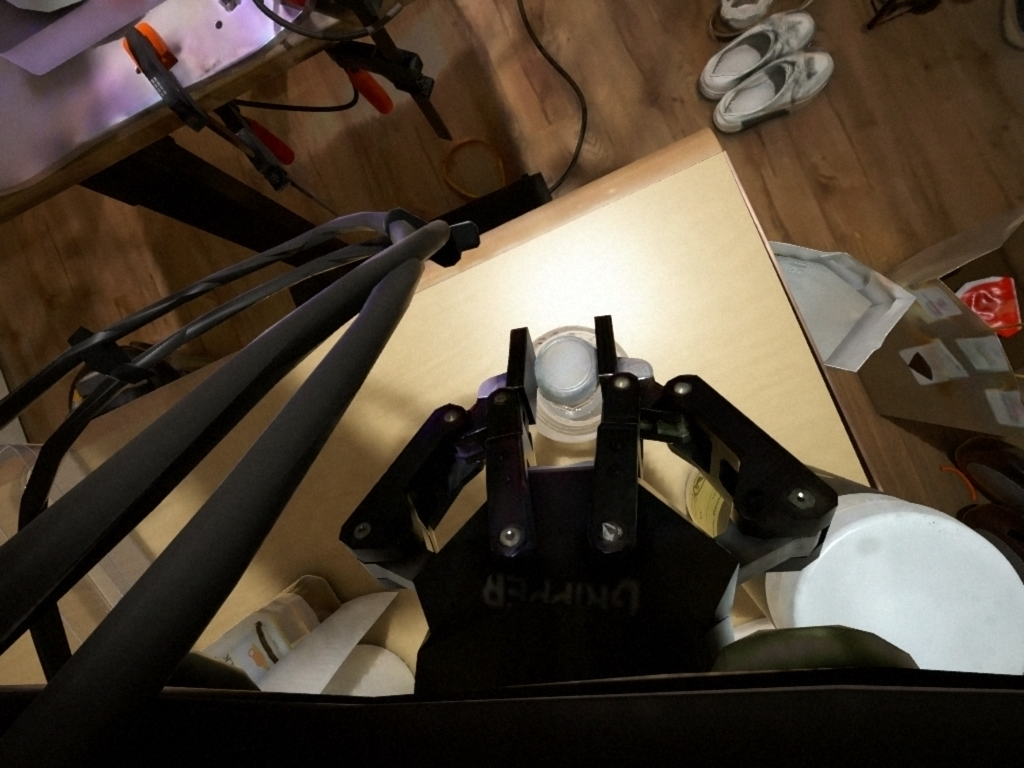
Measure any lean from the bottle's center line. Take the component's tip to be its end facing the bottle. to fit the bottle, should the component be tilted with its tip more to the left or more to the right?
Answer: left
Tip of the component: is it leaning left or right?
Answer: Right.
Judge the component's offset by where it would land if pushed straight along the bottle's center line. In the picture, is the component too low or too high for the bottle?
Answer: It's too high in the picture.
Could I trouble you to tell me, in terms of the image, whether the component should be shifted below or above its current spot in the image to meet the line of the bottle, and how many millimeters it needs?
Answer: Below, 5.5 mm
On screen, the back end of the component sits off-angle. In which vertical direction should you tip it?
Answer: Down
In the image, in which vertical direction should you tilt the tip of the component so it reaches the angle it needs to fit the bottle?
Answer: Up
